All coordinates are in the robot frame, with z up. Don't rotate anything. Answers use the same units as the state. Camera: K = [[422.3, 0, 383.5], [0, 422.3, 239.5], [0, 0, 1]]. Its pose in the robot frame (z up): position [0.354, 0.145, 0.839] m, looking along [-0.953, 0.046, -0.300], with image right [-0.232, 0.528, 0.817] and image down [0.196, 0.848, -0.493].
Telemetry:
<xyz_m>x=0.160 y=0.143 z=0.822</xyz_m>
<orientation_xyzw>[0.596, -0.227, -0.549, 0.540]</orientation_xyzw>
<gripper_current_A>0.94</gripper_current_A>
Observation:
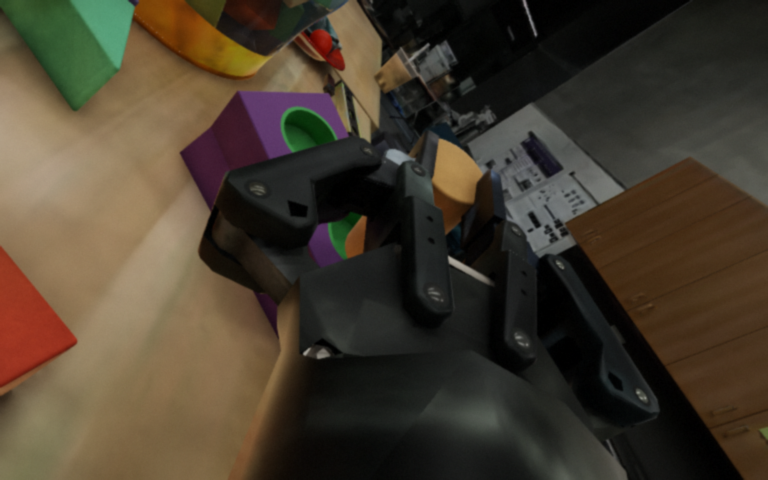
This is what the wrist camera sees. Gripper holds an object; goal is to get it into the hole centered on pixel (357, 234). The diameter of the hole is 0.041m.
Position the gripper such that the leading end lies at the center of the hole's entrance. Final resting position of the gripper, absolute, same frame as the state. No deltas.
x=0.130 y=0.128 z=0.808

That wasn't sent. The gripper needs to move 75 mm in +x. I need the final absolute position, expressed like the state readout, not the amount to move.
x=0.235 y=0.143 z=0.822
